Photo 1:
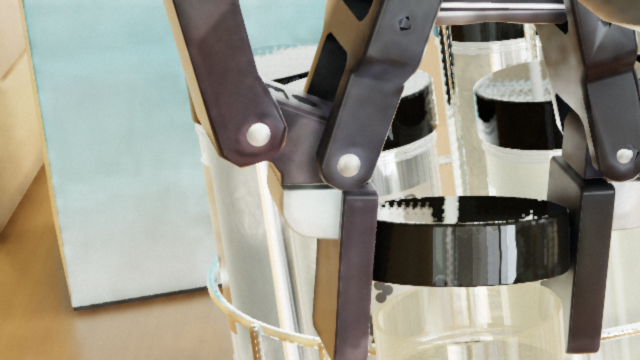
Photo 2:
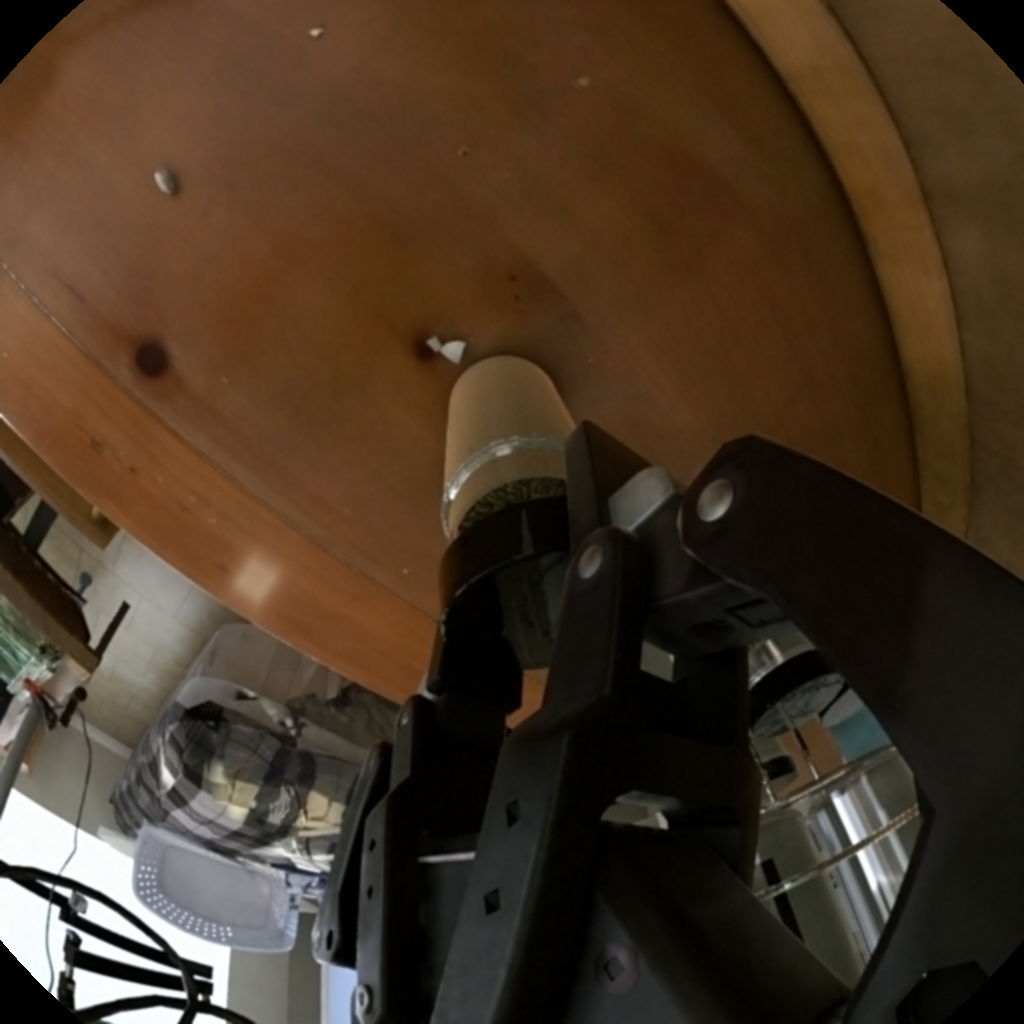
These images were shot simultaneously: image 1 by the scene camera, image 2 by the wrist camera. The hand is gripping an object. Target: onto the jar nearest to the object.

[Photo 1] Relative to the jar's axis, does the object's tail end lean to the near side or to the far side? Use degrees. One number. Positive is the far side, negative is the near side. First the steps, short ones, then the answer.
If it were straight, the object would be seen about 71° from end-on
It's seen about 81° from end-on
Its tail end leans 81 - 71 = 10° to the far side, so its leading end points to the near side
Answer: +10

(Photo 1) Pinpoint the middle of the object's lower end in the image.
[461, 269]

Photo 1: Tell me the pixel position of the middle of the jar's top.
[466, 310]

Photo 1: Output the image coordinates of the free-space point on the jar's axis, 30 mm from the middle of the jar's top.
[453, 172]

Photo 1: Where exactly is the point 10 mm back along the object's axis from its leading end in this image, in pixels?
[460, 221]

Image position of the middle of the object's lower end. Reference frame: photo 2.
[542, 572]

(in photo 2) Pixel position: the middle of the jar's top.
[535, 546]

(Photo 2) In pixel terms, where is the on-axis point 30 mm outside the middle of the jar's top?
[557, 648]

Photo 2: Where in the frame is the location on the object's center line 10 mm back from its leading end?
[551, 611]

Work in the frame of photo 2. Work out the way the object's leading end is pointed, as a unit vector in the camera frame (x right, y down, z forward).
[-0.15, -0.69, 0.70]

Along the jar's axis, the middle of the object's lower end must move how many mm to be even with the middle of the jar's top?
9.1 mm

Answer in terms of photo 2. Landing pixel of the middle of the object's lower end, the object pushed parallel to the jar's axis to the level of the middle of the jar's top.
[536, 546]

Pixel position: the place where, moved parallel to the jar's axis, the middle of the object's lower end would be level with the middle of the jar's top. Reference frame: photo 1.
[465, 310]

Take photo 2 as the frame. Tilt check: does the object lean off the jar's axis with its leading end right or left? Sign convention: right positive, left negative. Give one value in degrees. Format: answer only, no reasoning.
-1
